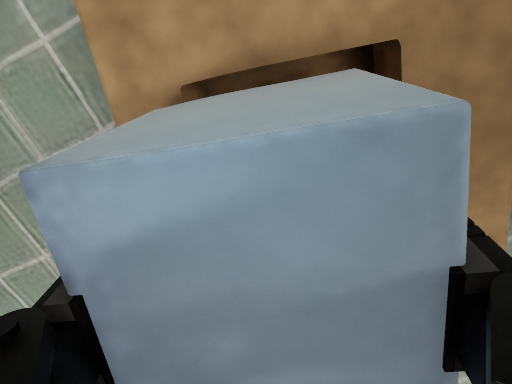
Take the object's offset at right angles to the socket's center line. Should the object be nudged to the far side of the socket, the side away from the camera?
No
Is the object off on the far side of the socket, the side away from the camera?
Yes
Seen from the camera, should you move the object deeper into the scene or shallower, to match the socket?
Shallower
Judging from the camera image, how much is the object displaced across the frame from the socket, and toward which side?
12.1 mm toward the left
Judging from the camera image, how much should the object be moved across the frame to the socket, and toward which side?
12.1 mm toward the right
